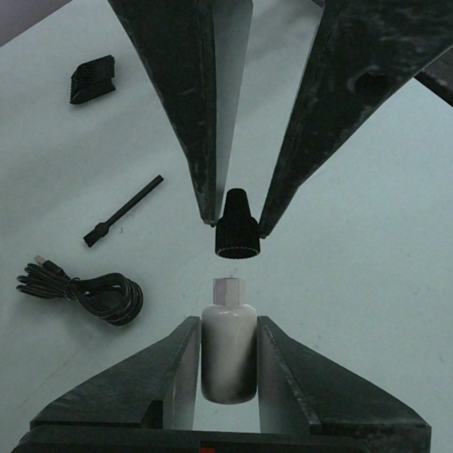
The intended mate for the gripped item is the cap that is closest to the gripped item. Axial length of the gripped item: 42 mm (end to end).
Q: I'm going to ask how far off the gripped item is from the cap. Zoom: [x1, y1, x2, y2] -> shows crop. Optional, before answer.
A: [130, 200, 320, 390]
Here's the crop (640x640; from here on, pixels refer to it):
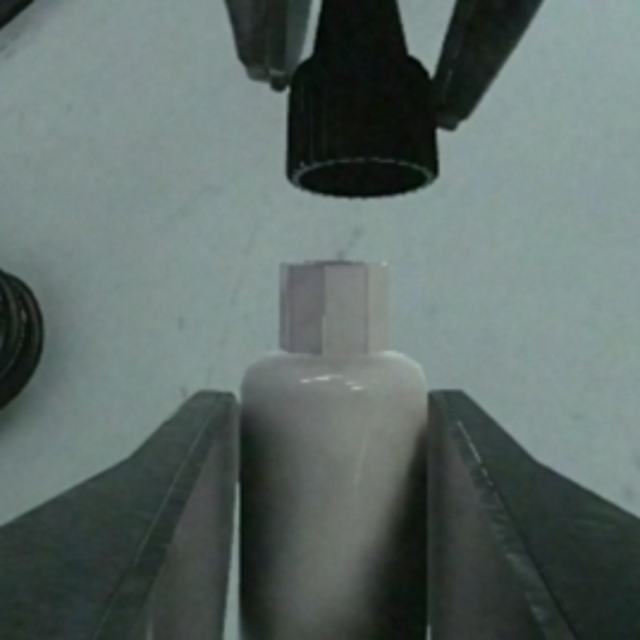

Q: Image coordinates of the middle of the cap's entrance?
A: x=362, y=180

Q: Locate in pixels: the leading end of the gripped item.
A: x=333, y=262

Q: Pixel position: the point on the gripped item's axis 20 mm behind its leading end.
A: x=333, y=451

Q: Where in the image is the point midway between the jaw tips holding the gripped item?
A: x=333, y=517

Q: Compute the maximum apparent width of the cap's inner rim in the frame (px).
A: 129

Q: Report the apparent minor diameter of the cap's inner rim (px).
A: 37

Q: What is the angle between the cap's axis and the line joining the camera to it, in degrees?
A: 74

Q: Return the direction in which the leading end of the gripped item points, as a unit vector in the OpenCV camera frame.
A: [0.00, -1.00, 0.09]

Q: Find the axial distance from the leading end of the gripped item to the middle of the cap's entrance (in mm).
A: 6.5

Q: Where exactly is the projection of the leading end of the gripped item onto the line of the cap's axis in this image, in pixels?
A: x=363, y=241

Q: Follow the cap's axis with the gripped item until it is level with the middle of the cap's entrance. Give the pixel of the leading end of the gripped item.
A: x=333, y=204

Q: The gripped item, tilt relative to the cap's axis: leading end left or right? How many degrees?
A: 1° right

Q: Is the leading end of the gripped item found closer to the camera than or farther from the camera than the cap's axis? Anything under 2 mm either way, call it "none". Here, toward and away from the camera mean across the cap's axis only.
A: farther

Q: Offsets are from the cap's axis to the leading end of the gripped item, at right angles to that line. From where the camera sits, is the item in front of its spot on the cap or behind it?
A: behind

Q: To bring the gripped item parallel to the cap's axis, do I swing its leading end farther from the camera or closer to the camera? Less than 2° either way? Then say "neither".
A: farther

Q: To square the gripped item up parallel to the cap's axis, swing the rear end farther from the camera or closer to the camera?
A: closer

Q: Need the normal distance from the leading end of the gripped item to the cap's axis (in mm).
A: 9.8
